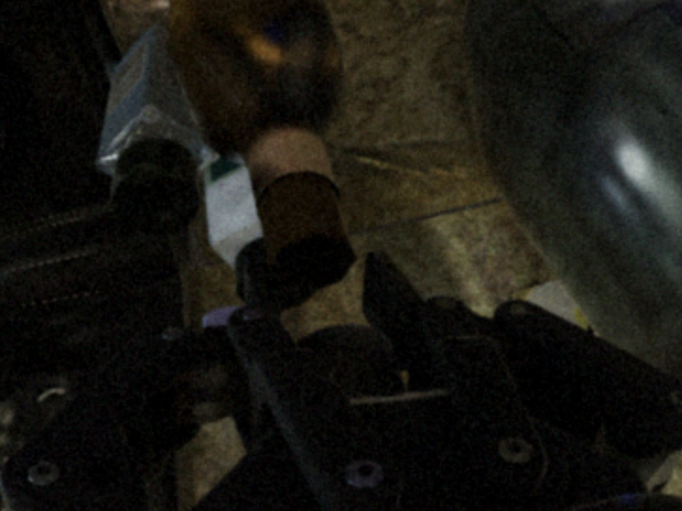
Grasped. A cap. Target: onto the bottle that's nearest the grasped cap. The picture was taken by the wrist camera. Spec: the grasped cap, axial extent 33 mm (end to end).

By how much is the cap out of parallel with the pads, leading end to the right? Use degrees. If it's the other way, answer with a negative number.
0
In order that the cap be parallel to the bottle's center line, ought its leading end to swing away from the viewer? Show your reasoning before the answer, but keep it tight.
If it were straight, the cap would be seen about 60° from end-on
It's seen about 54° from end-on
Its back end leans 60 - 54 = 6° toward the viewer, so its leading end points away from the viewer
Final answer: no
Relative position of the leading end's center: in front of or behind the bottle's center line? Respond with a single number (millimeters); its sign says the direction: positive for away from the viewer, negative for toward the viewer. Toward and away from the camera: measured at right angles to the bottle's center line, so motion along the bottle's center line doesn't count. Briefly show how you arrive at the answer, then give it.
Leading end at (336, 358), bottle at (313, 264)
Gap along the axis ≈ 25.7 mm
Pushed straight on, it lands at (319, 285)
Its miss has a component of 22.4 px away from the viewer
Scale that way ≈ 2.16 px/mm
Offset = 22.4 / 2.16 = 10.4 mm
Final answer: 10.4
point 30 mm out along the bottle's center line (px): (333, 353)
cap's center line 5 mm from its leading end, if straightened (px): (339, 374)
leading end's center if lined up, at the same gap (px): (330, 339)
